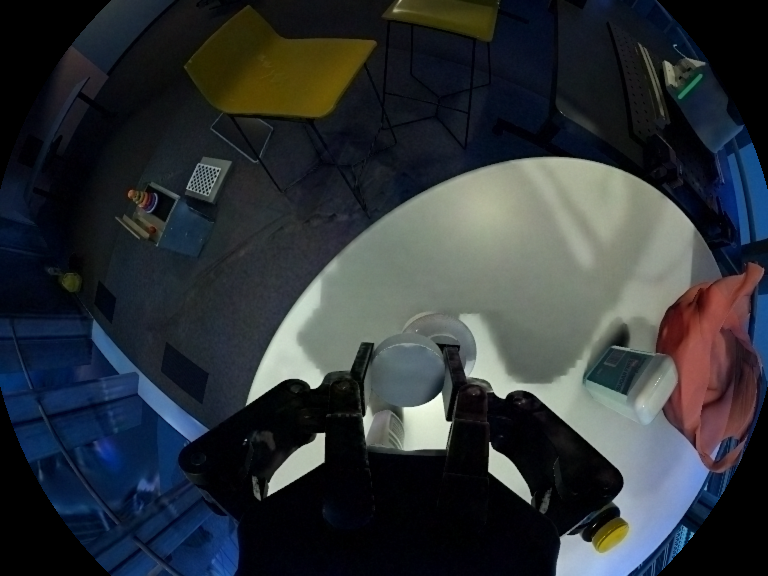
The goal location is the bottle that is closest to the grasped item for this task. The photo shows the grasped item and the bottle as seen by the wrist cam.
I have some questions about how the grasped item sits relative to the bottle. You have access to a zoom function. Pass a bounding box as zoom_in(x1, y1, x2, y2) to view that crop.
zoom_in(320, 200, 540, 420)
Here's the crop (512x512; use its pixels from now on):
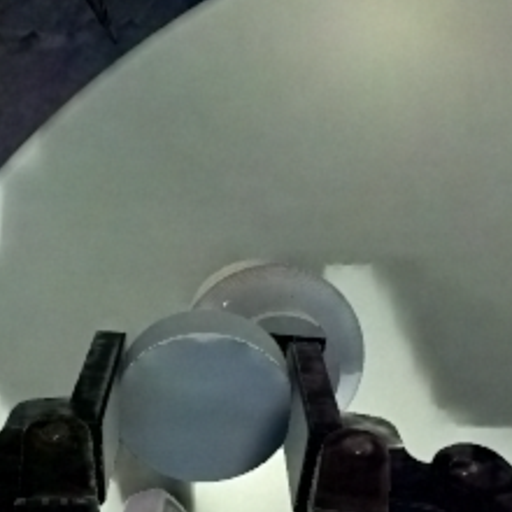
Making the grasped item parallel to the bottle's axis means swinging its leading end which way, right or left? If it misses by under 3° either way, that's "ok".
ok
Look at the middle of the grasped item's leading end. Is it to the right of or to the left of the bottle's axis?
Left
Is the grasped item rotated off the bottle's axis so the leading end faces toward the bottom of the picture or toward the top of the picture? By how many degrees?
Up, 19°
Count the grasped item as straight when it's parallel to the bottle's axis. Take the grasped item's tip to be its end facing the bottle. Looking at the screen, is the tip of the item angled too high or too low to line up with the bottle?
Too high
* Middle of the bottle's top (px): x=281, y=375
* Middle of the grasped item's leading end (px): x=204, y=385
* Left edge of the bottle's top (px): x=219, y=375
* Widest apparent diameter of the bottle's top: 122 px
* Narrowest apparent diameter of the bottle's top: 115 px
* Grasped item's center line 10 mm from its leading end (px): x=203, y=409
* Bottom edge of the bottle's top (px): x=279, y=433
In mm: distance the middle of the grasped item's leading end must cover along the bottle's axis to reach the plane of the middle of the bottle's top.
Hard to tell when looking along the axis: probably 12 to 30 mm. A look from the side would settle it.
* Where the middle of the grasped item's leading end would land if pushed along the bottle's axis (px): x=204, y=372
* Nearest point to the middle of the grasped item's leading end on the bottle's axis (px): x=288, y=388
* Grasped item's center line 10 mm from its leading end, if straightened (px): x=203, y=395
